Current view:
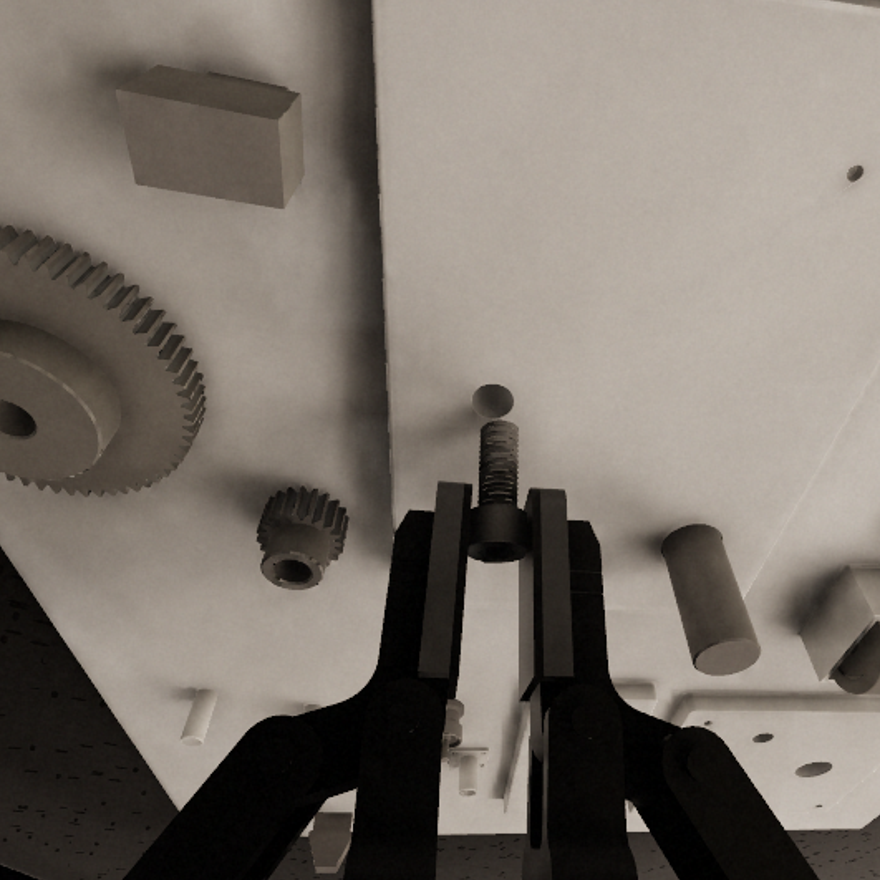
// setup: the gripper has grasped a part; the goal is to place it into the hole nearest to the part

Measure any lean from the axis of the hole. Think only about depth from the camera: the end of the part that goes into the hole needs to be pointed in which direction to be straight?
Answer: Away from the camera
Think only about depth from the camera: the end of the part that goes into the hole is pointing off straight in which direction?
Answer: Toward the camera
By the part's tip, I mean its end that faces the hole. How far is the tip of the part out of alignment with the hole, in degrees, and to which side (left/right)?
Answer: 2.6 degrees, right
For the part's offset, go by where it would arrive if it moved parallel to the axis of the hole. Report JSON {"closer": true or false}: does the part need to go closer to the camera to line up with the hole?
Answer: {"closer": true}
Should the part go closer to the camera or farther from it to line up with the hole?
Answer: Closer
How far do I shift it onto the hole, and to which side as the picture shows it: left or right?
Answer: 1 mm to the left
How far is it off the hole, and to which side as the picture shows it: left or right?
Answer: 1 mm to the right
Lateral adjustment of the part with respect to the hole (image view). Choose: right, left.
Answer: Left
